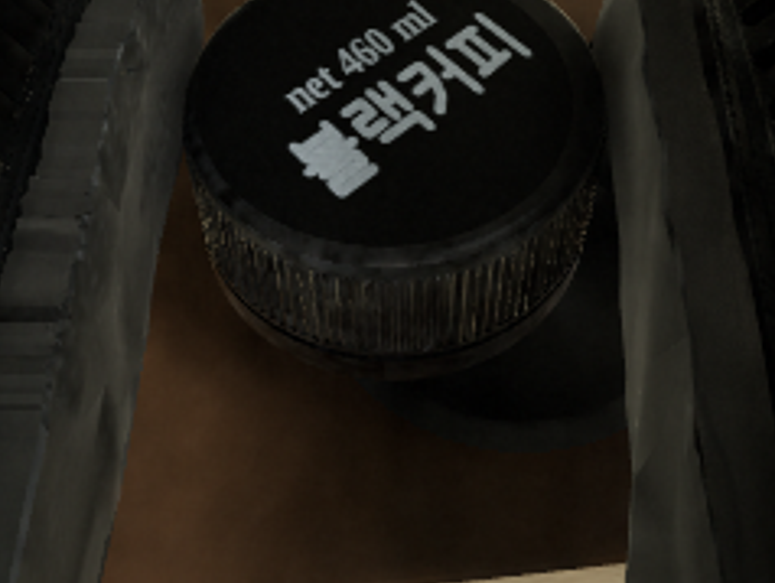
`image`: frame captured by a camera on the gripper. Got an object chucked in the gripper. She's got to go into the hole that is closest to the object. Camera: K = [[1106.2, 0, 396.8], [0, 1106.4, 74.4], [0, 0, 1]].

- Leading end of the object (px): [396, 210]
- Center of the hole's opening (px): [515, 243]
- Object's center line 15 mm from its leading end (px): [397, 117]
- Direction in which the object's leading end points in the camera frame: [-0.01, 0.68, 0.73]
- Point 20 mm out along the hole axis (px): [539, 140]
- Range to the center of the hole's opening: 12.5 cm
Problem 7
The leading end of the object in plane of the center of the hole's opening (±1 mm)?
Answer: No
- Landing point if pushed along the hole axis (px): [394, 244]
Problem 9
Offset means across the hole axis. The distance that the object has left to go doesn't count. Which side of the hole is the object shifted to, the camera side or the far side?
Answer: The camera side, 2.5 mm.
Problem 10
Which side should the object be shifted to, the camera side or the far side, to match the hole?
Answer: The far side, 2.5 mm.
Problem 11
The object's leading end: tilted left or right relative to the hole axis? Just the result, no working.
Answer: Right
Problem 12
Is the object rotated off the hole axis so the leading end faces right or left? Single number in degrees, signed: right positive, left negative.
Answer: 2
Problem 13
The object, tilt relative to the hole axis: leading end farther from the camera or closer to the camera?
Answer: Closer
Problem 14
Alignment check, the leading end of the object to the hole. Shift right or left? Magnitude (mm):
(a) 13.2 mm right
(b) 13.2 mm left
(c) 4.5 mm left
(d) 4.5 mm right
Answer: a
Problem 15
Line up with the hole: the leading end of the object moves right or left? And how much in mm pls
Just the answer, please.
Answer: Right, 13.2 mm
